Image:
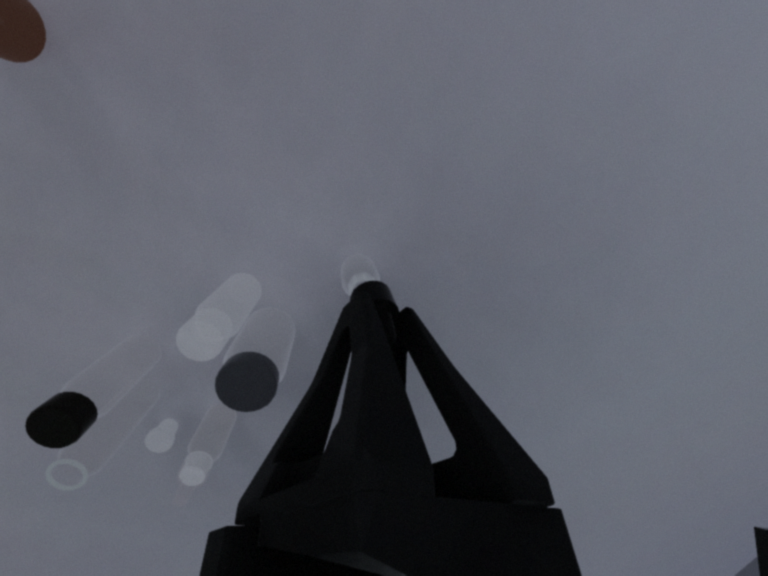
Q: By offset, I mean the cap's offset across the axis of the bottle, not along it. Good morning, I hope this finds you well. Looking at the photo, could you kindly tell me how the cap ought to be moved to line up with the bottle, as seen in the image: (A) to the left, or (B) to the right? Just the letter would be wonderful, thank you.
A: A

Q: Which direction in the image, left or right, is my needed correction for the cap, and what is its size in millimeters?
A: Left, 2 mm

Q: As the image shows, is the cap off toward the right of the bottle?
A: Yes

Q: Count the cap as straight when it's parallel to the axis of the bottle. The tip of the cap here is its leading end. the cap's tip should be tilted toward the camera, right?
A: no
